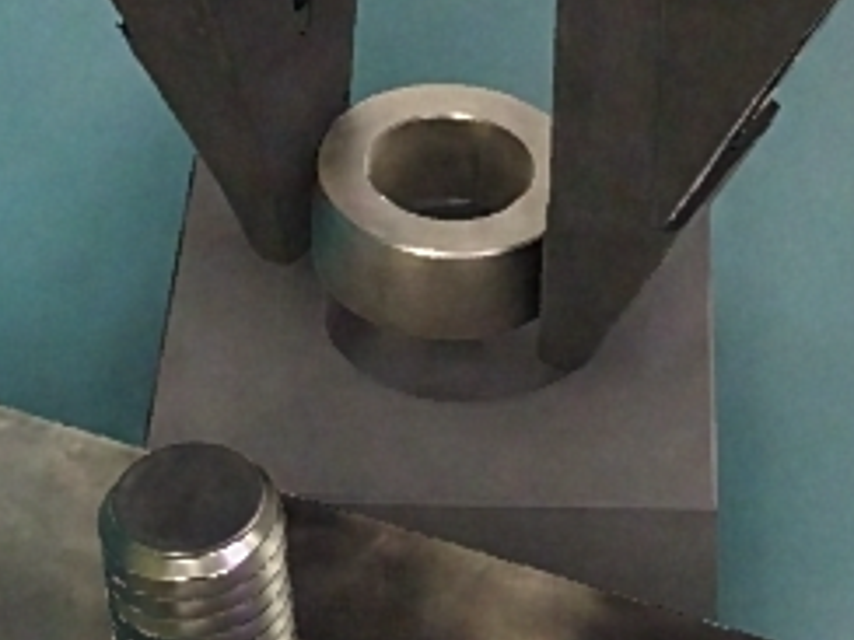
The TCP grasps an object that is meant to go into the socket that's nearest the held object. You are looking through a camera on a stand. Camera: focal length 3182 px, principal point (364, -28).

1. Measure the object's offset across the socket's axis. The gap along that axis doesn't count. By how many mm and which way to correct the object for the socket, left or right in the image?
2 mm right
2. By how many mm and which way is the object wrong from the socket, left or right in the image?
2 mm left
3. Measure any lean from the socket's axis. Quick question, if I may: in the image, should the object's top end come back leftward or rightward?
It should come back 5° leftward.
